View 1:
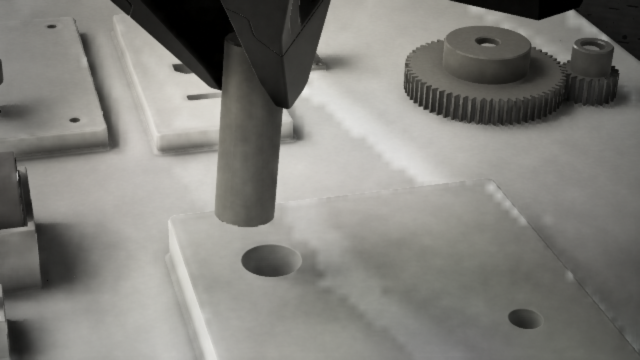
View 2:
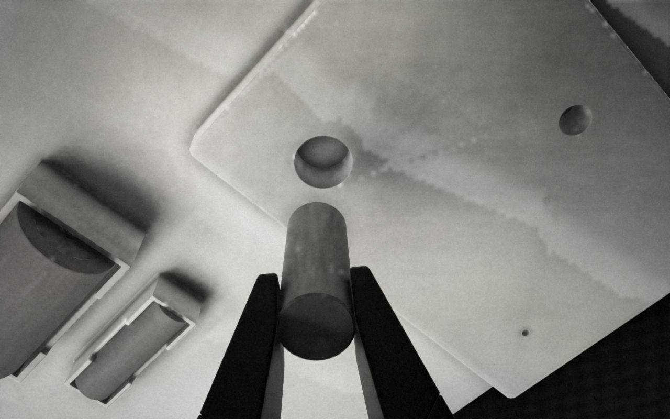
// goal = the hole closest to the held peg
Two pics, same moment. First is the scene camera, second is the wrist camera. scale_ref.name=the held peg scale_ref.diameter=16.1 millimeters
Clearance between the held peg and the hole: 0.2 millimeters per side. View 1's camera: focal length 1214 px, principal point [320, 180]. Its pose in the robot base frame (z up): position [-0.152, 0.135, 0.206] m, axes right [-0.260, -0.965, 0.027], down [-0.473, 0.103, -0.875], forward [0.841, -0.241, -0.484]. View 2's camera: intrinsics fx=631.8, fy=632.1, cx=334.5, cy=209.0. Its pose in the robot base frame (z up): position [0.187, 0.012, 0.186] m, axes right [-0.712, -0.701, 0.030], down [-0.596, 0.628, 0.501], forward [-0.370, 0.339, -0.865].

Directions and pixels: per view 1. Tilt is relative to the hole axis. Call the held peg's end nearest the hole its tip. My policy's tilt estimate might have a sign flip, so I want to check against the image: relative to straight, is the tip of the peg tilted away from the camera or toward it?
The tip is tilted toward the camera.
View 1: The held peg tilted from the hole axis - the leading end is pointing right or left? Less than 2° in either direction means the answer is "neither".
Left
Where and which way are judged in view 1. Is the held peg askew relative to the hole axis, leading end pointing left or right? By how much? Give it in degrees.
Left, 4°
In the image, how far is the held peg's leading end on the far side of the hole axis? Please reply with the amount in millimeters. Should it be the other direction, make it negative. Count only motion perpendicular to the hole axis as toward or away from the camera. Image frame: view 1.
-7.7
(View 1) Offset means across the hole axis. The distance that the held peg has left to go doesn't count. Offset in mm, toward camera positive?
7.7 mm
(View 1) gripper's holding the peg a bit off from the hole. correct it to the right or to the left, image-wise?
to the right
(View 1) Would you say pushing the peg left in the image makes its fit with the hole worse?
Yes
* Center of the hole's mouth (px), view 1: [271, 260]
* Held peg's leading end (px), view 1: [244, 215]
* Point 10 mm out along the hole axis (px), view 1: [271, 229]
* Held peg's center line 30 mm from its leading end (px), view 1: [251, 110]
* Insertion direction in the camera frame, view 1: [-0.03, 0.87, 0.48]
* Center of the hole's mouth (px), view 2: [323, 162]
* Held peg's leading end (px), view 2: [316, 228]
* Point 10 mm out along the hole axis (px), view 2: [323, 178]
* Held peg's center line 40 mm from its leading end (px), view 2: [316, 305]
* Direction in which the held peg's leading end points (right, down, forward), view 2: [-0.02, -0.38, 0.92]
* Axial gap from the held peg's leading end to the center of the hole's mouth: 19.2 mm
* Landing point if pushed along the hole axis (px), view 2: [316, 194]
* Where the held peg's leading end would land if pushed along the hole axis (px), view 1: [244, 275]
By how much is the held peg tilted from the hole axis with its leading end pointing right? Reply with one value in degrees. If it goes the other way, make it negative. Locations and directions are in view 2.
0
